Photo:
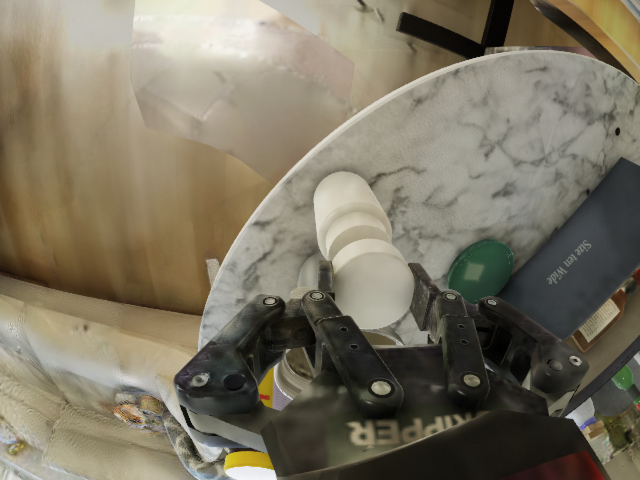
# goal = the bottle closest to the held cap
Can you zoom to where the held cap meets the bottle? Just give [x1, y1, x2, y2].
[290, 210, 420, 340]
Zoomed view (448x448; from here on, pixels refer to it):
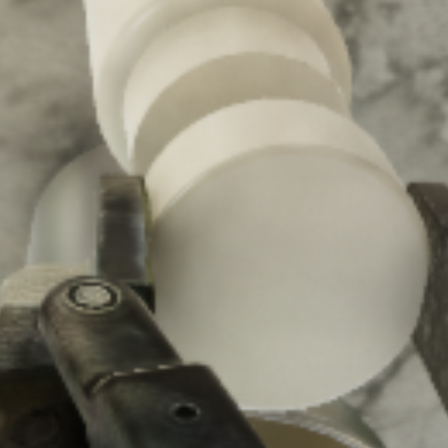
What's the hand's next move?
Tilt the held cap's rear end 9° away from the camera, pivoting on its leading end. Shift the held cap 2.6 mm toward the camera. Then push it straight on.
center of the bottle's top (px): [246, 158]
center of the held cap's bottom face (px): [269, 231]
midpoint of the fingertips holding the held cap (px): [270, 227]
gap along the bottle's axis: 18.8 mm
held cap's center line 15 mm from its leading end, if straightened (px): [287, 288]
